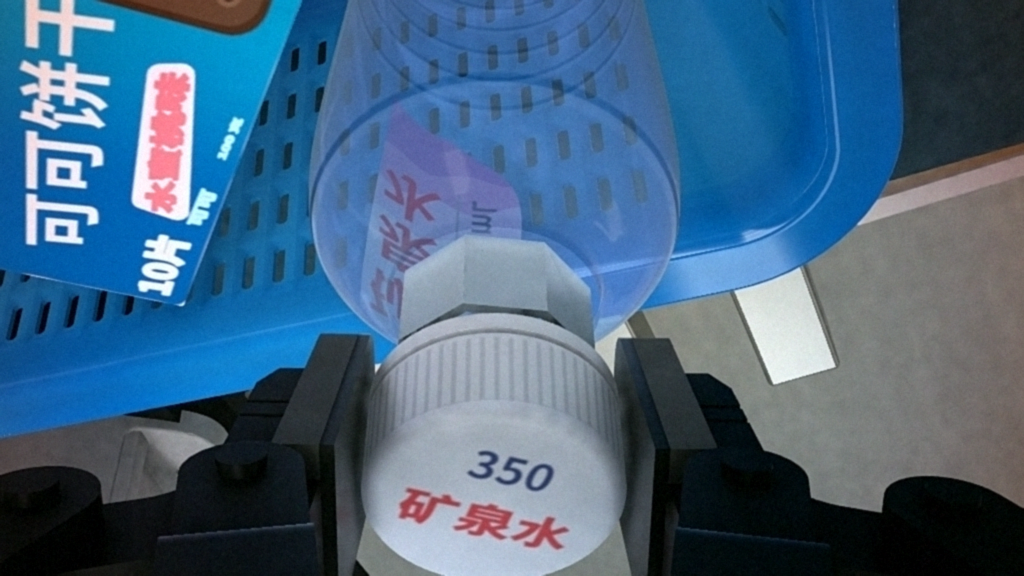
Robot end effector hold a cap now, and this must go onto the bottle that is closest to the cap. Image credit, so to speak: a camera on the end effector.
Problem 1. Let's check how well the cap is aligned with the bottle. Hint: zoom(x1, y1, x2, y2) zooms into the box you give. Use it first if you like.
zoom(300, 166, 710, 576)
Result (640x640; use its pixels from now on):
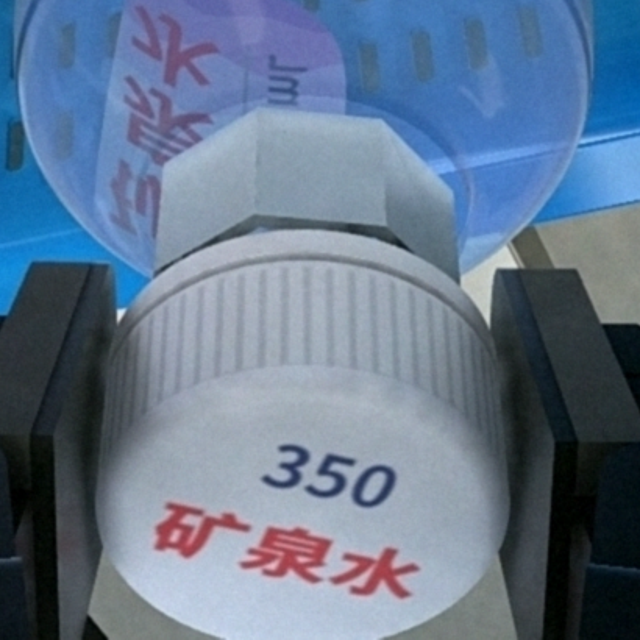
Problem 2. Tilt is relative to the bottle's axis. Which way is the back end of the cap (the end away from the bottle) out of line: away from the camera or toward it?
Toward it
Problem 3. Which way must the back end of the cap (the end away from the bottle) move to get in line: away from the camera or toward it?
Away from the camera
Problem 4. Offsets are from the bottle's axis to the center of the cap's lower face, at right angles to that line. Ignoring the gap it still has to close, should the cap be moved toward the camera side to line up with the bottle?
Yes
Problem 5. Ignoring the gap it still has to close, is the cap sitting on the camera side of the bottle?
No
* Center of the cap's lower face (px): (302,374)
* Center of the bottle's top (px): (302,328)
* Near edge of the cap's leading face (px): (303,226)
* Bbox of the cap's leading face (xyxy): [108, 228, 496, 502]
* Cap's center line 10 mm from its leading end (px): (302,462)
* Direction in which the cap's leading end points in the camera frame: [-0.01, -0.63, 0.77]
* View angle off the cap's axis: 45 deg
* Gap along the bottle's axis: 2 mm
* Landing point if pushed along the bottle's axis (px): (302,355)
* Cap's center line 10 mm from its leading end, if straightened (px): (302,467)
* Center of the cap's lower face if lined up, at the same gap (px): (302,348)
